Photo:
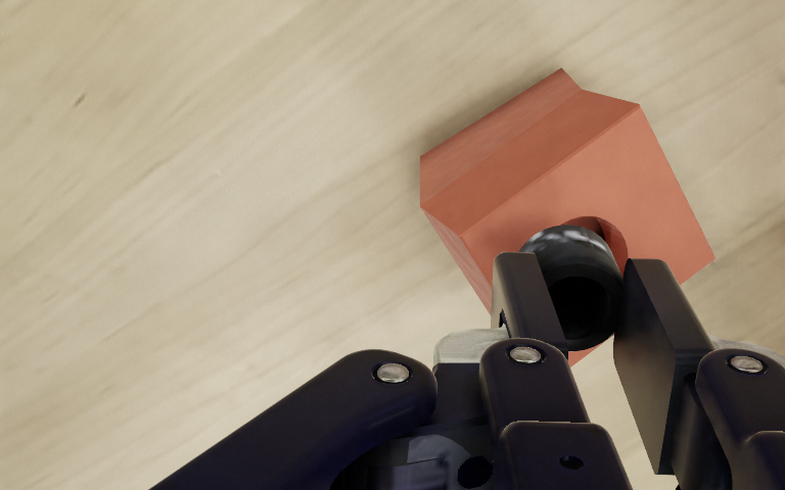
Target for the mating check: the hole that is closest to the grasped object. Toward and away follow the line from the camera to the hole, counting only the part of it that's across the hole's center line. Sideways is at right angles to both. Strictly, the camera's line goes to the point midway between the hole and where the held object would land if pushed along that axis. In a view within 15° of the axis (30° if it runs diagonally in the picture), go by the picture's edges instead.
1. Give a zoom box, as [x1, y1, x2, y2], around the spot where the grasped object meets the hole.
[360, 90, 700, 430]
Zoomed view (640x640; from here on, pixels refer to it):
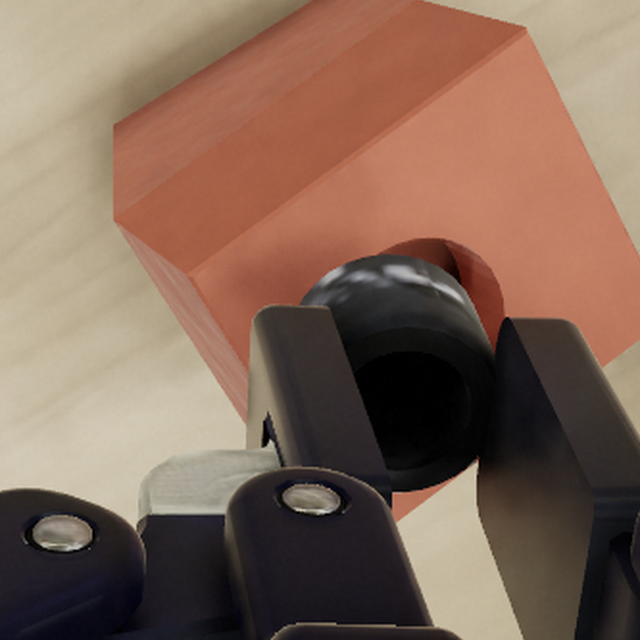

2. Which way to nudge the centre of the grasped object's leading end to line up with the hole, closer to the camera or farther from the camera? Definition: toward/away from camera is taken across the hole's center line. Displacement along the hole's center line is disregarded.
farther

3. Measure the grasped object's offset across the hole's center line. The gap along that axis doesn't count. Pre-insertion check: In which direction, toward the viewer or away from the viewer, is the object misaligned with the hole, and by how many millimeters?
Toward the viewer, 11.9 mm

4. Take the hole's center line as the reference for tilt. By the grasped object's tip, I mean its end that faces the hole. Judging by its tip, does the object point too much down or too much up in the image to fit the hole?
up

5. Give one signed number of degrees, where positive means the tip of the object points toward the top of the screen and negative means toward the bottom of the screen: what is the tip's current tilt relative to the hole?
16

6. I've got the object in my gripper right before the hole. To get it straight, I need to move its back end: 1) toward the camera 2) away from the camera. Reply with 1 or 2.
2
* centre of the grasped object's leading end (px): [382, 341]
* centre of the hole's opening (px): [415, 334]
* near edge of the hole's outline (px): [341, 287]
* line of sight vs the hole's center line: 34°
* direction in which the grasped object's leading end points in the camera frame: [0.05, -0.39, 0.92]
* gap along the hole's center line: 13.4 mm
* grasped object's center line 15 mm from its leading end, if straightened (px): [452, 387]
